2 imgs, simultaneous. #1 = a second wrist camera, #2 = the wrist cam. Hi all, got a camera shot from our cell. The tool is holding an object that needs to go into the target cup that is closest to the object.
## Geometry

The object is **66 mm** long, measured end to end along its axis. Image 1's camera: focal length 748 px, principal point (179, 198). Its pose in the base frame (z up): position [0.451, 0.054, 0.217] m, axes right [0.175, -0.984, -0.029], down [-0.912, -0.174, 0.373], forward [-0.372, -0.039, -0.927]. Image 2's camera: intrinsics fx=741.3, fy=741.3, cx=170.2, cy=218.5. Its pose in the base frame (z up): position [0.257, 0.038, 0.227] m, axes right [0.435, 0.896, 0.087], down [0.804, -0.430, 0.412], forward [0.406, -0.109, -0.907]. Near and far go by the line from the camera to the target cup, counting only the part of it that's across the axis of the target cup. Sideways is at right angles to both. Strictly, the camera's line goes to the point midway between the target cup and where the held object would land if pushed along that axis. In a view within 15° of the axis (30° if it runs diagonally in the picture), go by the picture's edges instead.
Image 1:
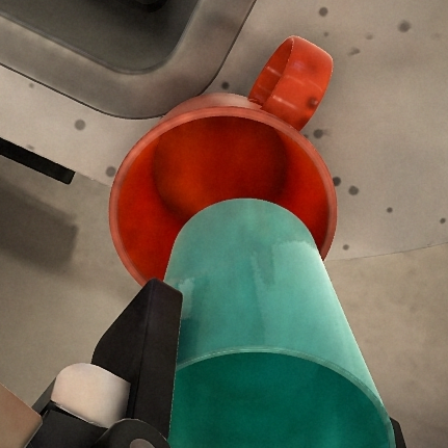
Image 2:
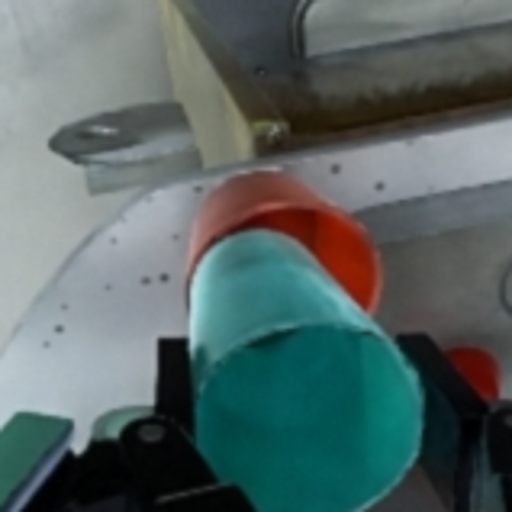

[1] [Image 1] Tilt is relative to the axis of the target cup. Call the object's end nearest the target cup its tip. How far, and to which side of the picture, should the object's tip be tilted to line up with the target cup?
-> 2° to the left
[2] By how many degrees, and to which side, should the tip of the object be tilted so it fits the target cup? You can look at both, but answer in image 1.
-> 2° to the left
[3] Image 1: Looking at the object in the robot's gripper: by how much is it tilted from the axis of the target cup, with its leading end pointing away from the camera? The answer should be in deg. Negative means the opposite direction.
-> -5
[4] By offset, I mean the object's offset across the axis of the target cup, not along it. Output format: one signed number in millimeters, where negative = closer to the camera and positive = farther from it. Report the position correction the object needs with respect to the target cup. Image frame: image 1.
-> -10.0
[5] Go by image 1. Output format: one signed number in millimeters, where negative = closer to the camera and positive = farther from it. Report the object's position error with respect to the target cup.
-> 10.0
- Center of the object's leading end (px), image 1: (243, 261)
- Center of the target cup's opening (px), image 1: (222, 218)
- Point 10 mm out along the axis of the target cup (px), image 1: (223, 235)
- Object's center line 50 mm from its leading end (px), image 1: (251, 397)
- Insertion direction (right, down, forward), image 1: [0.03, -0.37, 0.93]
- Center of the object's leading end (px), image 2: (255, 289)
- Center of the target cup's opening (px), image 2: (285, 292)
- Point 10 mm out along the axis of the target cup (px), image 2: (293, 310)
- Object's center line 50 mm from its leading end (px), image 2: (291, 385)
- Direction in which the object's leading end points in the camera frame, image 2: [-0.05, -0.33, 0.94]
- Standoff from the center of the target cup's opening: 5.1 mm
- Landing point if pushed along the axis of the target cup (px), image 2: (252, 280)
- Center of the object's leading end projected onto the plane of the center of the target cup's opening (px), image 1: (242, 252)
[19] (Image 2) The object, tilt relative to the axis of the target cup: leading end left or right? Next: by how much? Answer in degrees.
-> 0°
